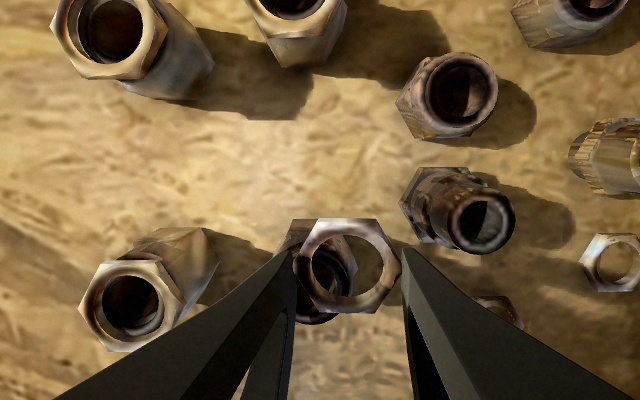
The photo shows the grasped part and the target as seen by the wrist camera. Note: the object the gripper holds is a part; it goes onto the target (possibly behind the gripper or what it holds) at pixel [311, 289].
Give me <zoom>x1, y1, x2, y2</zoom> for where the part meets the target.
<zoom>260, 140, 480, 360</zoom>
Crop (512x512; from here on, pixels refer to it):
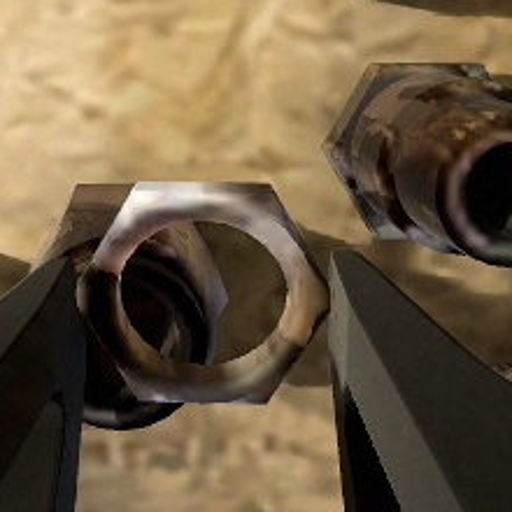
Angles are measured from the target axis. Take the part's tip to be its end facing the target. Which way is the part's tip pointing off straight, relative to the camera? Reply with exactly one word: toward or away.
toward
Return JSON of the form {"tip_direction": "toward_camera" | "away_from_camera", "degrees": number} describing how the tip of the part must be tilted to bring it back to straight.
{"tip_direction": "away_from_camera", "degrees": 7}
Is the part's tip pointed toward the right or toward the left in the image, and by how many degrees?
Toward the right, 6°
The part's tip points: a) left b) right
b
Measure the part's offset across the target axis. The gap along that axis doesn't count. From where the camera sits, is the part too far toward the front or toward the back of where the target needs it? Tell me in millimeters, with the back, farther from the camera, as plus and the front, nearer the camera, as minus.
-8.3 mm
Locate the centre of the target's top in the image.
(120, 347)
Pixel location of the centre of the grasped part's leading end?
(203, 288)
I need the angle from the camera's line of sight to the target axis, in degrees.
19°
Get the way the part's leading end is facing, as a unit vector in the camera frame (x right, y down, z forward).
[0.08, -0.26, 0.96]
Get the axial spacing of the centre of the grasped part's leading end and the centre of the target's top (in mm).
6.4 mm
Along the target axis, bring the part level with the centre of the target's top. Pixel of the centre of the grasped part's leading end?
(199, 273)
